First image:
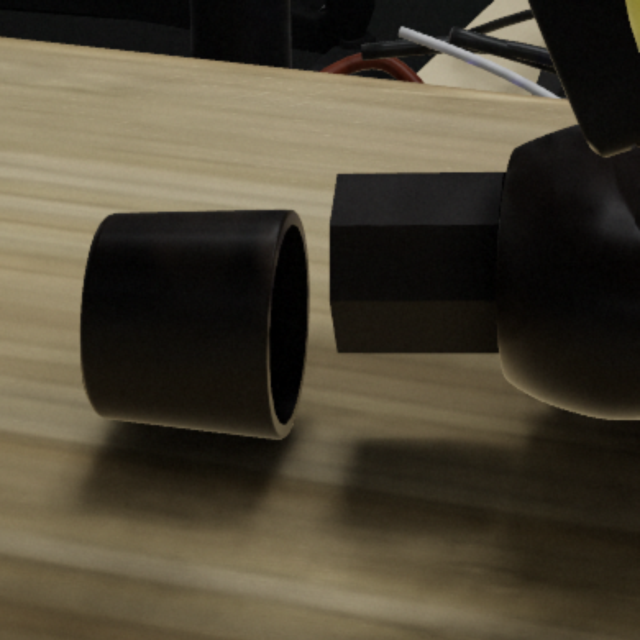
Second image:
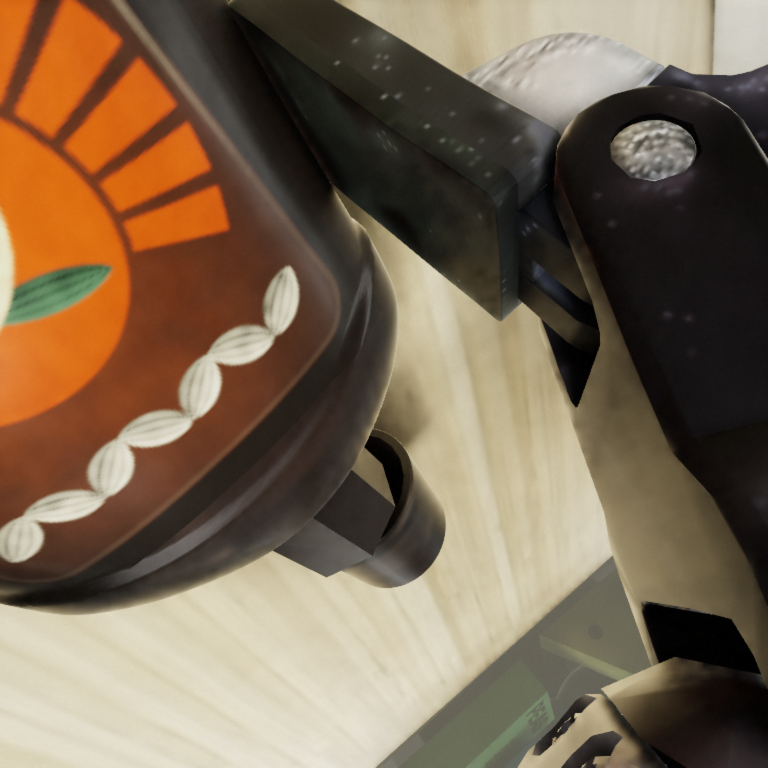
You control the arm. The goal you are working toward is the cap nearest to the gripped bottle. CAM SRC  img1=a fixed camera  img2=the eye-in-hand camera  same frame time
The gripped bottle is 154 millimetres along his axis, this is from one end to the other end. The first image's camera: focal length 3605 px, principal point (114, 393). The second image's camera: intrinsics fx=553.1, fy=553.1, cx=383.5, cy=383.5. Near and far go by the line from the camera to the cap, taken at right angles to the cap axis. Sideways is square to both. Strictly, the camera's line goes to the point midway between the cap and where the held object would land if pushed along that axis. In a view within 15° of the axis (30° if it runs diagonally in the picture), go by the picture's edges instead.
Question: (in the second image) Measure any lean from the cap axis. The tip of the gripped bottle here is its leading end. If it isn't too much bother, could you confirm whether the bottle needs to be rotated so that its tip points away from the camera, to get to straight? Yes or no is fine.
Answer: No
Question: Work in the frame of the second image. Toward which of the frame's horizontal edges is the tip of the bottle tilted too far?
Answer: Toward the top edge
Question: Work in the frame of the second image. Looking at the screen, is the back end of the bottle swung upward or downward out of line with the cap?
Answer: downward
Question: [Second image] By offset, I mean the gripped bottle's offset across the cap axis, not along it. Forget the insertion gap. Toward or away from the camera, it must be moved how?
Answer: Away from the camera
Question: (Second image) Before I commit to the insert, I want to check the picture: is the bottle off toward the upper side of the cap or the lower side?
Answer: It's off toward the lower side in the picture.
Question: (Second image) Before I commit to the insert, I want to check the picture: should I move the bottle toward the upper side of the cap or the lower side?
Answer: Move it toward the upper side in the picture.
